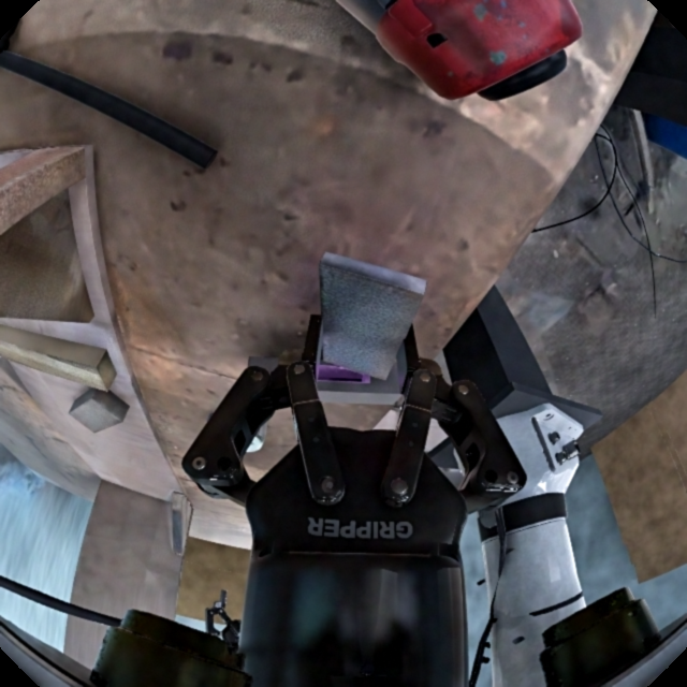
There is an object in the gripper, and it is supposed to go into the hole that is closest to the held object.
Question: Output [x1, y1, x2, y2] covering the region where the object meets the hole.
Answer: [270, 250, 440, 420]
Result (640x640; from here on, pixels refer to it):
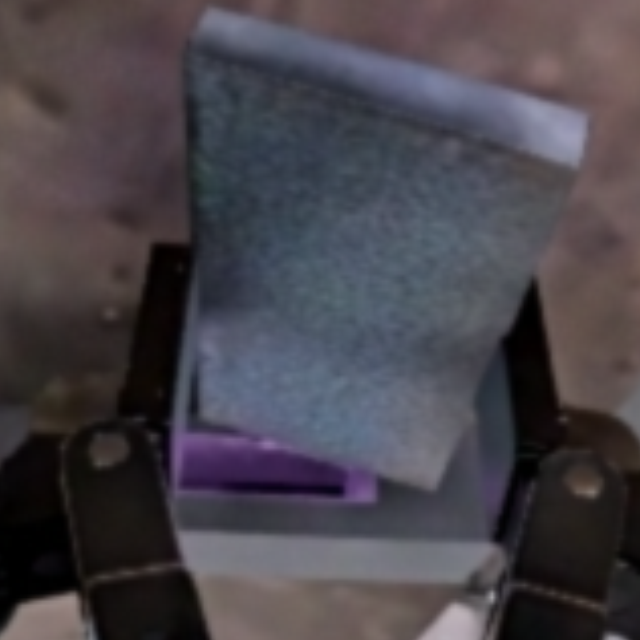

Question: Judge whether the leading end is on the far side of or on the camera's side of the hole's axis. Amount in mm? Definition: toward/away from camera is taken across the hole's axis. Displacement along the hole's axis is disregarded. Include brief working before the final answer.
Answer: Leading end at [322, 438], hole at [233, 465]
Gap along the axis ≈ 10.7 mm
Pushed straight in, it lands at [318, 454]
Its miss has a component of 19.6 px away from the camera
Scale that way ≈ 4.79 px/mm
Offset = 19.6 / 4.79 = 4.1 mm
Final answer: far side, 4.1 mm

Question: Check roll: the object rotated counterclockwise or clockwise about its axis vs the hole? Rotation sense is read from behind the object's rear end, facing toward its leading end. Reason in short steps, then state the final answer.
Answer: Across its leading end, its midline runs from [205, 403] to [439, 473]
Matched to the hole, that would run from [199, 432] to [442, 443]
So it's rolled about 15° clockwise
Final answer: clockwise

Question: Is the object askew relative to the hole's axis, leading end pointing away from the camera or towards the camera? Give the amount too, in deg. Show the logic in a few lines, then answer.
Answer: Leading end at [322, 438]
50 mm back along its center line: [347, 318]
If it were straight, that would be at [343, 340]
The difference has a component of 22.2 px away from the camera
At about 5.99 px/mm, that's 22.2 / 5.99 = 3.7 mm
Its rear end leans asin(3.7 / 50) = 4° that way, so its leading end points towards the camera
Final answer: towards, 4°

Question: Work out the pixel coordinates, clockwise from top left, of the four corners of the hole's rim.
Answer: [110, 432], [358, 444], [357, 497], [106, 486]

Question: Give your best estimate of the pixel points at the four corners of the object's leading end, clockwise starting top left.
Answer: [212, 384], [444, 454], [433, 492], [199, 422]

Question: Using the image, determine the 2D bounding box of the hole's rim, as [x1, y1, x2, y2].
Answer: [106, 432, 358, 497]

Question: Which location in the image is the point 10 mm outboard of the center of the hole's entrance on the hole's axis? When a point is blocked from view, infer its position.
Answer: [232, 451]

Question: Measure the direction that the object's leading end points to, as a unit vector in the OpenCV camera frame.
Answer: [-0.04, 0.43, 0.90]
